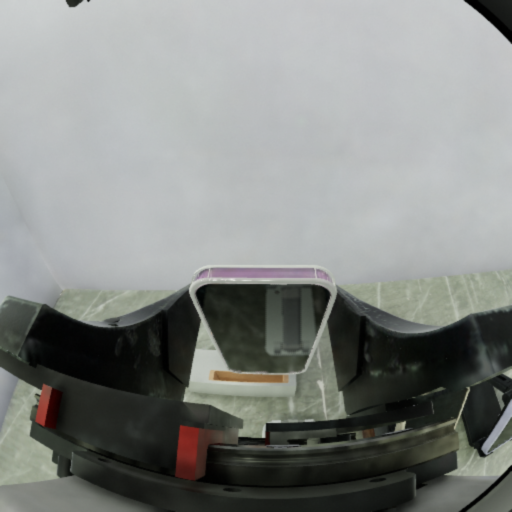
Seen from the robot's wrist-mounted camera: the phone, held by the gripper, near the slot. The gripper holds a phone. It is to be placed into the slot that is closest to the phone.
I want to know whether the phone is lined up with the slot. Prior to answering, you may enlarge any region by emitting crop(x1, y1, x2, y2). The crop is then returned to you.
crop(190, 190, 420, 420)
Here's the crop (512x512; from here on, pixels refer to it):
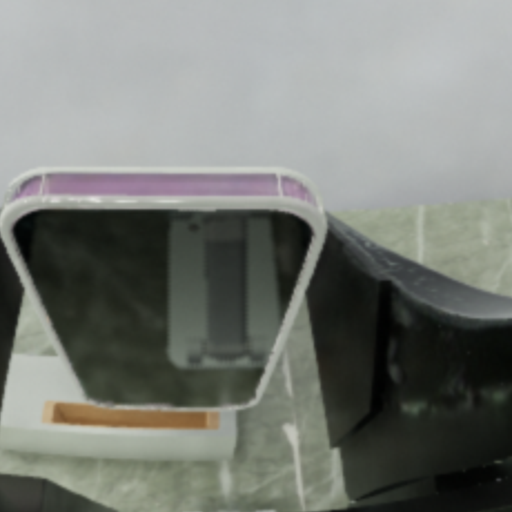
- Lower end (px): x=170, y=400
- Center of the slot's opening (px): x=129, y=416
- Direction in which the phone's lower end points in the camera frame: [0.05, 0.68, 0.73]

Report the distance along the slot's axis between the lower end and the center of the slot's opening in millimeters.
Hard to tell from this far: roughly 7 to 36 mm. A closer look would settle it.
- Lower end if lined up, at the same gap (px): x=122, y=394
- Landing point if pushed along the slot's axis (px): x=172, y=422

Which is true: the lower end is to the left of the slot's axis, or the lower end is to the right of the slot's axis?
Right

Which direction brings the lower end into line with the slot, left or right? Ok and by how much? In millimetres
Left, 20 mm

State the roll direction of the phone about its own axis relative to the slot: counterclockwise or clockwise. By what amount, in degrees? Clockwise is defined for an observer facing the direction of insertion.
0°

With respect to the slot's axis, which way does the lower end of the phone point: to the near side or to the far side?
Far side

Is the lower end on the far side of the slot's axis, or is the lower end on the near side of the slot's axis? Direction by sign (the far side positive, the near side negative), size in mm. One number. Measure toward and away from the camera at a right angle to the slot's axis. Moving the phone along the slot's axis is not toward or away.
-7

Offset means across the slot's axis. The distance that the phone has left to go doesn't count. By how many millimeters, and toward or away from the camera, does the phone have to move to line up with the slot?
7 mm away from the camera.
